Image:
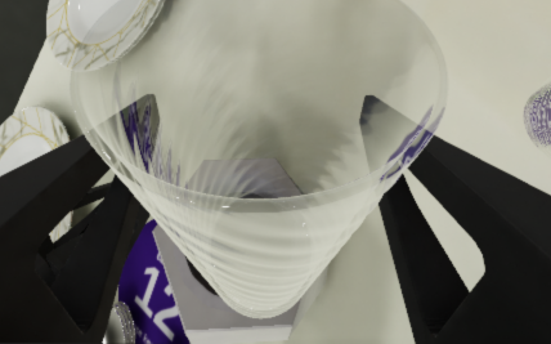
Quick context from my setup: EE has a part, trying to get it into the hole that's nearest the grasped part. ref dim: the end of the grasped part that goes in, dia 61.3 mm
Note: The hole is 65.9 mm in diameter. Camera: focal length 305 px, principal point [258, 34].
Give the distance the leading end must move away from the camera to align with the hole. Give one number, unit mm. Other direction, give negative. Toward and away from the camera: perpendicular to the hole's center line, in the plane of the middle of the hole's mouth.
13.3
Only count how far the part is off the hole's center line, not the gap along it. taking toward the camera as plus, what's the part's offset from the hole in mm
+13.3 mm
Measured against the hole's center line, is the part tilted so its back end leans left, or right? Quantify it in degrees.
left, 1.4 degrees
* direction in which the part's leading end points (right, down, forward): [0.01, 0.79, 0.61]
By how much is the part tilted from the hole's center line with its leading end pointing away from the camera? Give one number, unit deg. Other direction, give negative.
1.0
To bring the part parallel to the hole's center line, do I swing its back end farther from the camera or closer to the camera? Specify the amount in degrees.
farther, 1.0 degrees
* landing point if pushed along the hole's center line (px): [260, 253]
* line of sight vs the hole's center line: 21.1 degrees
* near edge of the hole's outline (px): [237, 299]
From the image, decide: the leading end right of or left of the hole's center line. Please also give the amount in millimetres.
right, 12.1 mm
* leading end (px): [260, 248]
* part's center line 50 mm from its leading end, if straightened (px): [263, 205]
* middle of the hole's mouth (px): [239, 227]
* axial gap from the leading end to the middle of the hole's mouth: 7.3 mm
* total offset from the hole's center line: 17.9 mm
